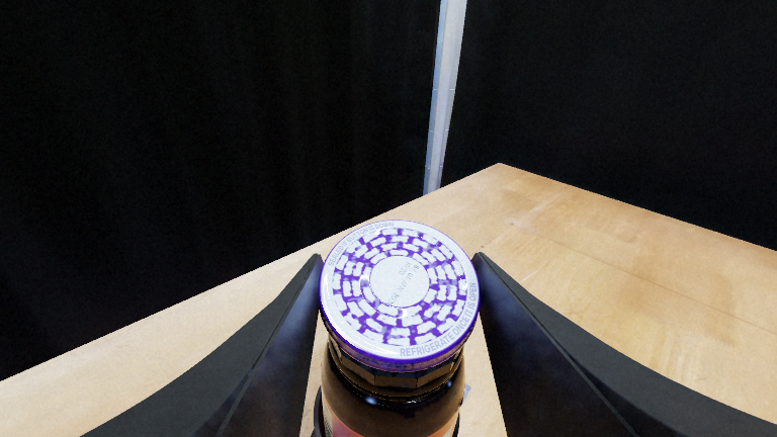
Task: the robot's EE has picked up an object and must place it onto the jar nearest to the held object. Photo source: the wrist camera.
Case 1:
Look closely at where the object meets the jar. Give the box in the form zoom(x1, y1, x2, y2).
zoom(270, 147, 560, 437)
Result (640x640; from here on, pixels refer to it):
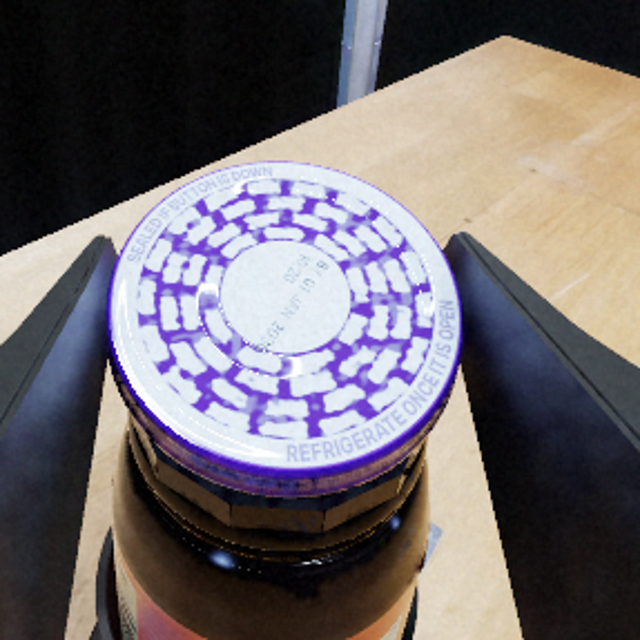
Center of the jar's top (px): (281,371)
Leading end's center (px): (283,313)
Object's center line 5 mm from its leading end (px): (285,299)
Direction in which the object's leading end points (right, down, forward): [-0.04, 0.68, 0.74]
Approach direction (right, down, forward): [-0.05, 0.86, 0.51]
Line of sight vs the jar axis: 43 degrees
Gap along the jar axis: 15.2 mm
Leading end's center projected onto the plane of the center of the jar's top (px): (278,369)
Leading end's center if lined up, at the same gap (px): (286,315)
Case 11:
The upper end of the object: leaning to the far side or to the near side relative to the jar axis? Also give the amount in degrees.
Near side, 17 degrees
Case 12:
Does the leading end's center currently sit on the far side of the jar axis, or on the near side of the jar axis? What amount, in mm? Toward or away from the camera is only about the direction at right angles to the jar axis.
Far side, 0.5 mm
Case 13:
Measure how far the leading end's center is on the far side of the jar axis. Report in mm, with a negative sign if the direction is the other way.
0.5
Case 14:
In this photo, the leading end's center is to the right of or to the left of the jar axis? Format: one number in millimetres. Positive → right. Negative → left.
-0.6
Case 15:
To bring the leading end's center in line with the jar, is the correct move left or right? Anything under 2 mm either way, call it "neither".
neither
